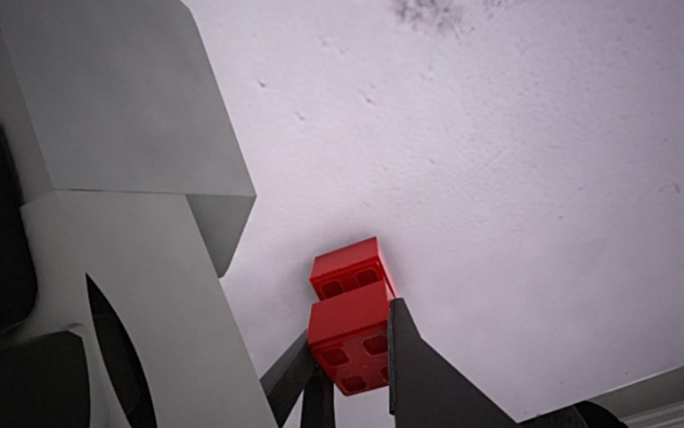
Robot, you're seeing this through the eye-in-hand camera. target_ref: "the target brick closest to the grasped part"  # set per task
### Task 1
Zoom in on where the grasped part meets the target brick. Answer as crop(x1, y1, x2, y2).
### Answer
crop(290, 220, 440, 370)
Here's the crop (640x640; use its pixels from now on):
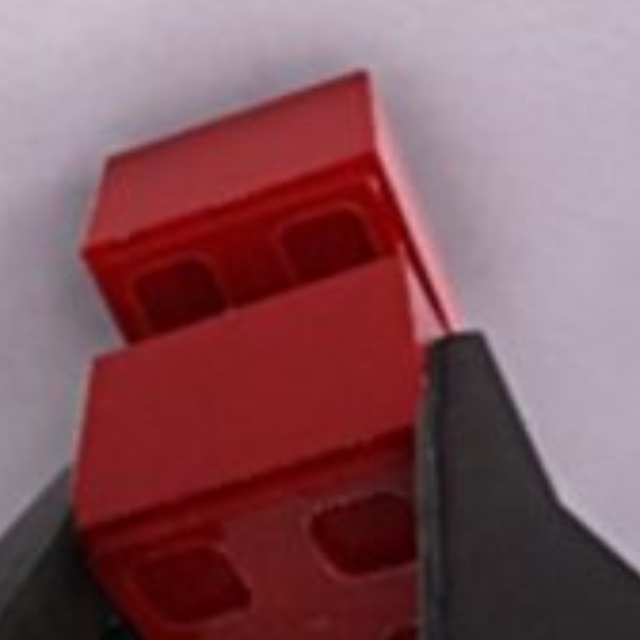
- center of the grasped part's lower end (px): (310, 421)
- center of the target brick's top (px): (283, 341)
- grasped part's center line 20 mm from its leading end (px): (317, 610)
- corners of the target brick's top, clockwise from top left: (91, 267), (371, 174), (469, 413), (203, 492)
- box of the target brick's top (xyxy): [91, 174, 469, 492]
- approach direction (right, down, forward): [0.05, -0.35, 0.94]
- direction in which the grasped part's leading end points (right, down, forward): [0.03, -0.48, 0.88]
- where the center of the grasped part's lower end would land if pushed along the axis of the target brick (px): (309, 376)
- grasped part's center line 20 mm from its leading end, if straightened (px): (313, 583)
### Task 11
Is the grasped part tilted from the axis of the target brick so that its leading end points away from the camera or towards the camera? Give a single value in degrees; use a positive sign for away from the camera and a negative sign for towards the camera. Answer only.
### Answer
-8
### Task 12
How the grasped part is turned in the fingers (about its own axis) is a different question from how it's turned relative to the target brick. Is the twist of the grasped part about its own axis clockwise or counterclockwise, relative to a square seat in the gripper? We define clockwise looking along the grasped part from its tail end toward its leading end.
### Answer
counterclockwise
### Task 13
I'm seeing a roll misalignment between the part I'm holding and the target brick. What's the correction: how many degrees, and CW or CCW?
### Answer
3° CW
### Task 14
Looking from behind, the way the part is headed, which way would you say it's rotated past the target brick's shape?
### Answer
Counterclockwise.
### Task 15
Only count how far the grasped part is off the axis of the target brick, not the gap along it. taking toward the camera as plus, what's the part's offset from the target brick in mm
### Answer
-4 mm
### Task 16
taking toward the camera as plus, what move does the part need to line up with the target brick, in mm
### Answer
+4 mm
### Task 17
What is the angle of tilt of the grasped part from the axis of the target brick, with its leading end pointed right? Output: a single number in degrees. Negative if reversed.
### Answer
-1
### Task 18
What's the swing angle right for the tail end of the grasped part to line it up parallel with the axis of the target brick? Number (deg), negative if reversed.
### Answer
-1
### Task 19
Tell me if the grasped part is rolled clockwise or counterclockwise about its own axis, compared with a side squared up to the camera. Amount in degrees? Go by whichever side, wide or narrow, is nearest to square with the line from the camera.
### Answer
counterclockwise, 22 deg
